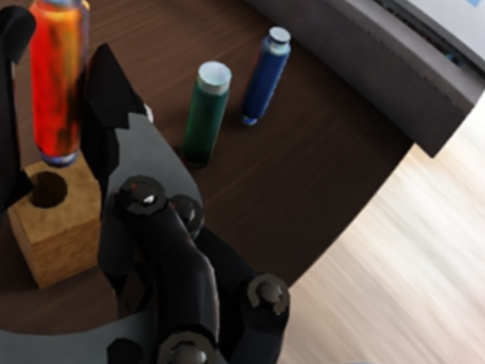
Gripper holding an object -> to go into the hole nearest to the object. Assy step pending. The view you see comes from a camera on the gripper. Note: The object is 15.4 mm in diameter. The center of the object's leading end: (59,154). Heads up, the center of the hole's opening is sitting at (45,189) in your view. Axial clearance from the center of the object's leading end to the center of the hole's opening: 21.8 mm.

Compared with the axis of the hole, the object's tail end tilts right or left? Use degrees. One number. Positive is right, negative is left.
+2
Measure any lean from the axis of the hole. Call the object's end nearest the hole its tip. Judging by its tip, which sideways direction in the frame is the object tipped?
Left
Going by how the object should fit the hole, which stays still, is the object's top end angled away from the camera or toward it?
The top end is angled 7 degrees away from the camera.
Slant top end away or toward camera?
toward
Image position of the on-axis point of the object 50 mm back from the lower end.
(59,22)
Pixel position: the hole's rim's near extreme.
(47,208)
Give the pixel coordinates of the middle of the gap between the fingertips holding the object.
(58,66)
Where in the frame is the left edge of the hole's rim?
(23,190)
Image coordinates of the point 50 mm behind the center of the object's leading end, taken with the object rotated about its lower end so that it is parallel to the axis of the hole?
(53,37)
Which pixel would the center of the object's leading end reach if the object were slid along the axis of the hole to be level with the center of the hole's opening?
(60,188)
